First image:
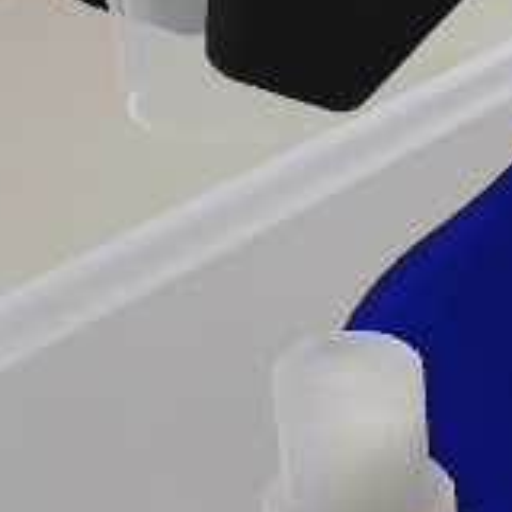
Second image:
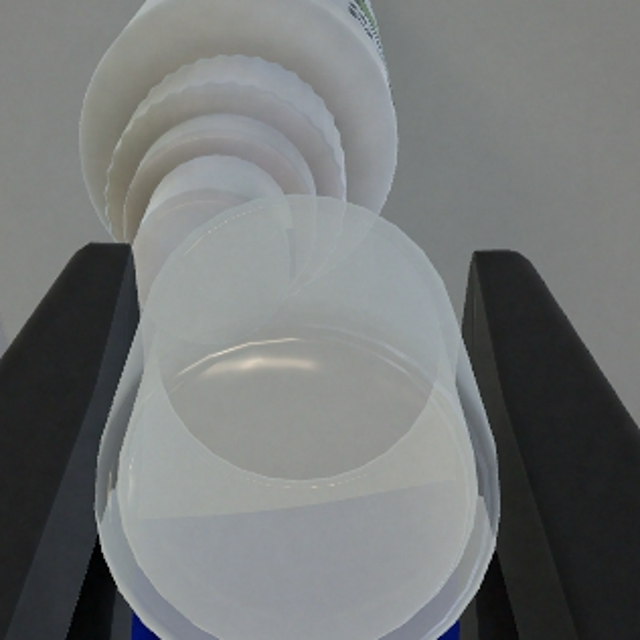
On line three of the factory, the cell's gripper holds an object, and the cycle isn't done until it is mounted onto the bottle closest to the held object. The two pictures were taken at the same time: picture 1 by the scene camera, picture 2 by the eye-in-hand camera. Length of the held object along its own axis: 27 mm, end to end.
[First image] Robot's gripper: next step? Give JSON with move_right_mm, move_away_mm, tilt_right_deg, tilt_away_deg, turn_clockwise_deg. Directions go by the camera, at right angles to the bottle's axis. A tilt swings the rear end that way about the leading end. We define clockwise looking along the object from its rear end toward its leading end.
{"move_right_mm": 6.2, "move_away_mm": -5.3, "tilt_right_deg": 2, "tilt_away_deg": 0, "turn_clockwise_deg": 0}
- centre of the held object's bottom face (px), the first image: (251, 96)
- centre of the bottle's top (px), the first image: (347, 362)
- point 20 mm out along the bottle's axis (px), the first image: (330, 160)
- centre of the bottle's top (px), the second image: (208, 271)
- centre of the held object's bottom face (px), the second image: (297, 346)
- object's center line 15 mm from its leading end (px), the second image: (296, 428)
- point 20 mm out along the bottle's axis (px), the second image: (189, 356)
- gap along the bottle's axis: 24.2 mm
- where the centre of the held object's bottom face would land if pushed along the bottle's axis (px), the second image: (301, 244)
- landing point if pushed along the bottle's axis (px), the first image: (276, 340)
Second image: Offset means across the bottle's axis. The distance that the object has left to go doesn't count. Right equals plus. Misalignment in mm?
7.4 mm
